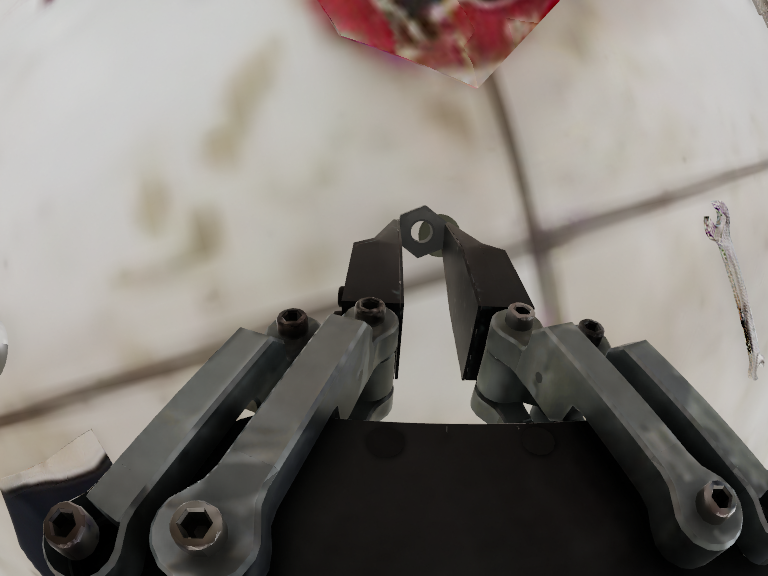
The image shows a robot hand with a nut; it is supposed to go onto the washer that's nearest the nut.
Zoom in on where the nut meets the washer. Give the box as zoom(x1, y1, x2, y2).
zoom(330, 140, 510, 320)
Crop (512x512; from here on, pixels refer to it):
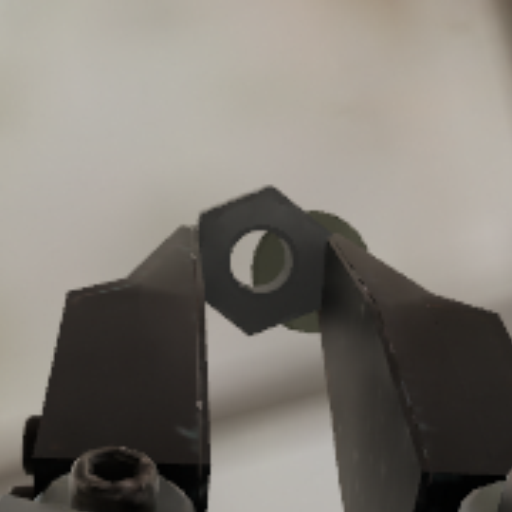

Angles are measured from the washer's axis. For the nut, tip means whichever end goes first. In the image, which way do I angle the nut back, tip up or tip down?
Tip down

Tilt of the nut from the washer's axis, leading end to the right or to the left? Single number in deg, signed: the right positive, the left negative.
+7.6

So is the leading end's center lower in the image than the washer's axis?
No

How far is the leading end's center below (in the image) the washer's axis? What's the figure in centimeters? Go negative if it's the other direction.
-0.18
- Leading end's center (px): [255, 256]
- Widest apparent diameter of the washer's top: 124 px
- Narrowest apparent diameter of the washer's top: 118 px
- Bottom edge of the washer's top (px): [314, 334]
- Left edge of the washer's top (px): [253, 271]
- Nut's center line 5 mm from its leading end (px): [259, 259]
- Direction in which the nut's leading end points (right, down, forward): [0.01, -0.22, 0.97]
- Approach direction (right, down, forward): [-0.12, -0.13, 0.98]
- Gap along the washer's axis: 0.95 cm
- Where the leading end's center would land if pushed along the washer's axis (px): [239, 257]
